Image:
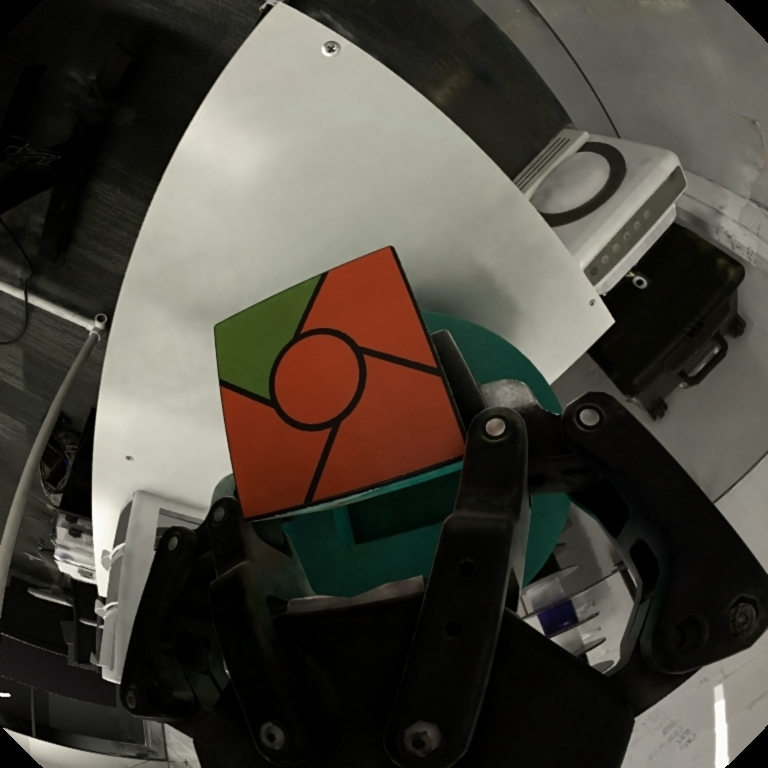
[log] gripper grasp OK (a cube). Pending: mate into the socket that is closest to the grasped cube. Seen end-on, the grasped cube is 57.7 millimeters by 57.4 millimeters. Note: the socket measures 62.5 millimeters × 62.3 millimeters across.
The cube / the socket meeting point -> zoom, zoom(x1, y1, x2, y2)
zoom(210, 160, 630, 580)
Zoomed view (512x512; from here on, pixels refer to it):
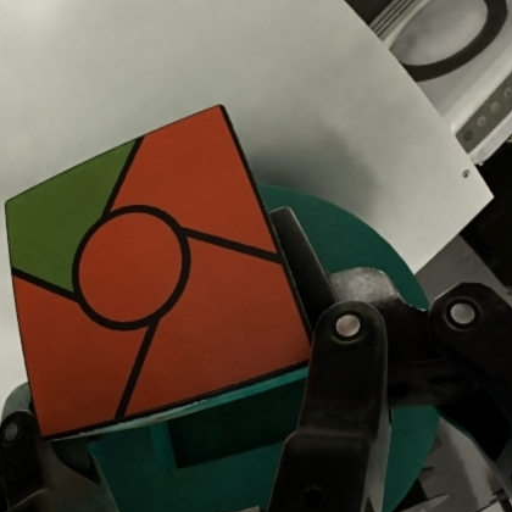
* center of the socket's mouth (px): [230, 358]
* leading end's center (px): [202, 315]
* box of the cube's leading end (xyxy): [105, 205, 319, 425]
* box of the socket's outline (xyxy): [124, 254, 351, 473]
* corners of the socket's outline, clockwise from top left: [124, 301], [290, 254], [351, 418], [159, 473]
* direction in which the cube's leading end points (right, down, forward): [0.23, 0.26, 0.94]
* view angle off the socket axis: 17°
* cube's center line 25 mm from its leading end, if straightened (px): [189, 280]
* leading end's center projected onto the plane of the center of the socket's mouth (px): [207, 326]
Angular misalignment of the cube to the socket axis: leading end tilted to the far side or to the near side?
far side
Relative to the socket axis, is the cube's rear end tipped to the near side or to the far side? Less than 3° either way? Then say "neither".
near side
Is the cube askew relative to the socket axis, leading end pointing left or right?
right
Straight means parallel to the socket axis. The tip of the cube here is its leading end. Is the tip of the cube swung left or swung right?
It's swung right.
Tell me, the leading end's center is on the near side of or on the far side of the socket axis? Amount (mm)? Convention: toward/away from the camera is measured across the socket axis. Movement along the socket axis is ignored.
far side, 13.3 mm
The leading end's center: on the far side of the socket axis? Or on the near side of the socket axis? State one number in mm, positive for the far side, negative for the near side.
13.3
